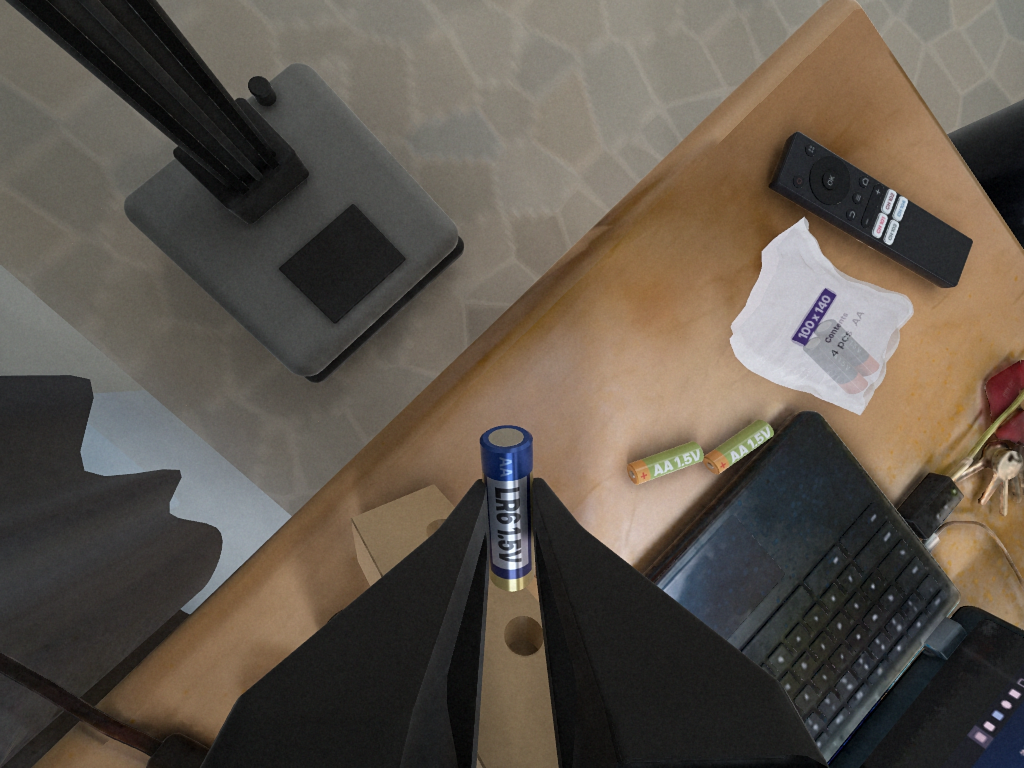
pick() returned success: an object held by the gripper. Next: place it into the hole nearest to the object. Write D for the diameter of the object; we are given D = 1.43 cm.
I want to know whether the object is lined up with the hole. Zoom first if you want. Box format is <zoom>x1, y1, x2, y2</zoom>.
<zoom>360, 400, 700, 740</zoom>
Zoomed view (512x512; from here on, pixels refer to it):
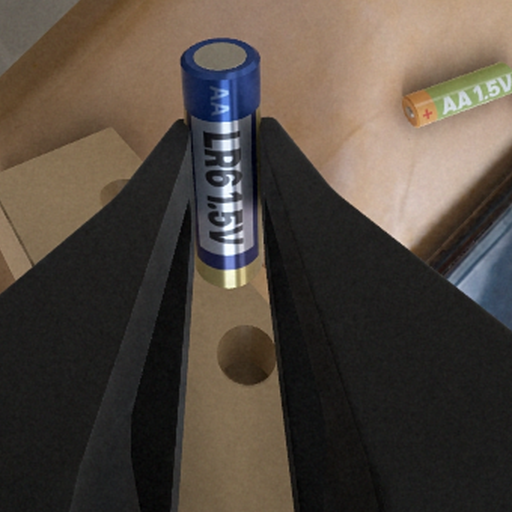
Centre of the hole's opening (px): (246, 353)
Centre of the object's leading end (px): (229, 262)
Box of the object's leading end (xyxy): [195, 235, 263, 292]
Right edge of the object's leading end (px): (263, 263)
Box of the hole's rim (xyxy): [216, 325, 276, 385]
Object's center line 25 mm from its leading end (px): (225, 168)
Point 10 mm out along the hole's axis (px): (248, 327)
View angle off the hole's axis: 33 degrees
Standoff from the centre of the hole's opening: 41.1 mm
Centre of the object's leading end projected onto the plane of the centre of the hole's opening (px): (223, 384)
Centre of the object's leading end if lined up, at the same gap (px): (255, 234)

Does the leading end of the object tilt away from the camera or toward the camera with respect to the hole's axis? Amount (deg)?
1 degree toward

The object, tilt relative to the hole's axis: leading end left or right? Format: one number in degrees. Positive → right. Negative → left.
4

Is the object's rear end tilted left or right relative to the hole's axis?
Left

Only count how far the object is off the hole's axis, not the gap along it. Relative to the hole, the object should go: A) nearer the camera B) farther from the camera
B
